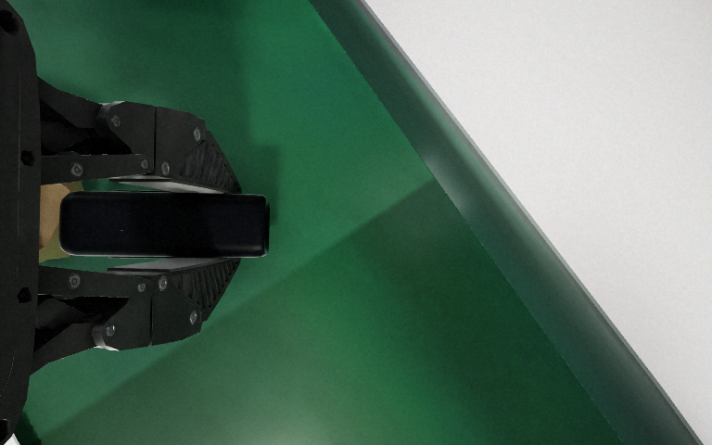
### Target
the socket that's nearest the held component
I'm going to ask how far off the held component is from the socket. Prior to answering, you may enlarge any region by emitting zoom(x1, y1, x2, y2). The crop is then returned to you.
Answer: zoom(0, 55, 390, 445)
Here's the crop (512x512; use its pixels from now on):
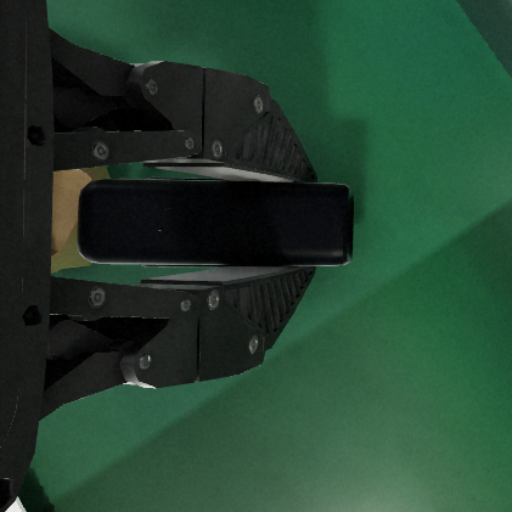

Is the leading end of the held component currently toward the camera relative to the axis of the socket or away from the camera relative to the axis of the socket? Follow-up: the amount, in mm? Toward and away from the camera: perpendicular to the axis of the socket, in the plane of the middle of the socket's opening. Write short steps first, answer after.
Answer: Leading end at [100, 221], socket at [45, 209]
Gap along the axis ≈ 13.5 mm
Pushed straight in, it lands at [65, 210]
Its miss has a component of 18.3 px away from the camera
Scale that way ≈ 1.92 px/mm
Offset = 18.3 / 1.92 = 9.5 mm
Final answer: Away, 9.5 mm

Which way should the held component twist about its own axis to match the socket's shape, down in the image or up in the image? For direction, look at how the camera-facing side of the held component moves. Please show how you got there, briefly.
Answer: Across its leading end, its midline runs from [99, 258] to [102, 185]
Matched to the socket, that would run from [95, 257] to [106, 186]
So it's rolled about 9° down in the image
Final answer: Up

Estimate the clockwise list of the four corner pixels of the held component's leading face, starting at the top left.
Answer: [75, 180], [126, 189], [122, 257], [71, 259]

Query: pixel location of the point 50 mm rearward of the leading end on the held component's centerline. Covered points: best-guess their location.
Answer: [234, 223]

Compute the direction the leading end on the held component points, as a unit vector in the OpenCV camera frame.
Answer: [-1.00, -0.02, -0.06]

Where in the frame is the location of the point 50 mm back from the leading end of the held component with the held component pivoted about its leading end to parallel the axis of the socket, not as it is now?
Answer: [227, 262]
